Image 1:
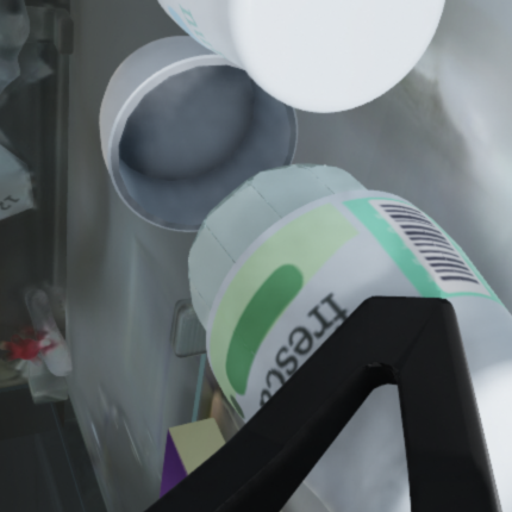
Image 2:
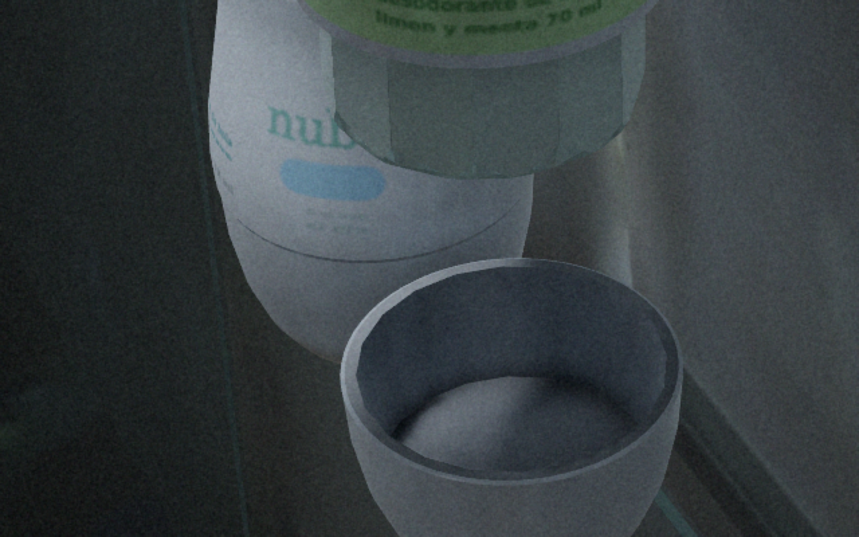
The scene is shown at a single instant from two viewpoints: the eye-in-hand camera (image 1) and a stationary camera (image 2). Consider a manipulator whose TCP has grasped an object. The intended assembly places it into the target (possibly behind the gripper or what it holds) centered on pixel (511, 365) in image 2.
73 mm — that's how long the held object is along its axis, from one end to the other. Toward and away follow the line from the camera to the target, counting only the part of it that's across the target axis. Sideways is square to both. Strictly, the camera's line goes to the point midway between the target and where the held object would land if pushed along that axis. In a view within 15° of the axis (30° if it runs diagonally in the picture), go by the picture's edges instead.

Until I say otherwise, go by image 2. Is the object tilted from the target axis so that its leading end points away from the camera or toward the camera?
toward

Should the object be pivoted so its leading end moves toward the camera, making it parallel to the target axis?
no

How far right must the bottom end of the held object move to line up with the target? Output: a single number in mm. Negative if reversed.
2

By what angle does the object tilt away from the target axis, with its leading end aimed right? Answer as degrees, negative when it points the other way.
-1

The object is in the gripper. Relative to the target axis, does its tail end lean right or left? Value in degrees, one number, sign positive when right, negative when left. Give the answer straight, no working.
1

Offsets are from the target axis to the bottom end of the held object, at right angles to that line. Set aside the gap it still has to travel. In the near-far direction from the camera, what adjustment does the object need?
Move it nearer the camera.

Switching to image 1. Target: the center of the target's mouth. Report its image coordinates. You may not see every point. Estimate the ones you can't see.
(208, 149)

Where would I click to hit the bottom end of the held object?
(283, 253)

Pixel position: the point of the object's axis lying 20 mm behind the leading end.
(326, 302)

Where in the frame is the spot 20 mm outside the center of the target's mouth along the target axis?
(235, 187)

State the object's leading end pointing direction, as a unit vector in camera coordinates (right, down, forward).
[-0.53, -0.55, 0.65]

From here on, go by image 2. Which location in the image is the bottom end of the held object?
(483, 91)

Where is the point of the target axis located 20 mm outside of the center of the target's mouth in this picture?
(506, 266)

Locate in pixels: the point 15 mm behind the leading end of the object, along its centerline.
(481, 3)

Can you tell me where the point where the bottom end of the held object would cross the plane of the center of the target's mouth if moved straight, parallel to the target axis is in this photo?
(497, 361)

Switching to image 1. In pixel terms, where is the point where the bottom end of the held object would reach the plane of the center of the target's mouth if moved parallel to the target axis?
(204, 143)
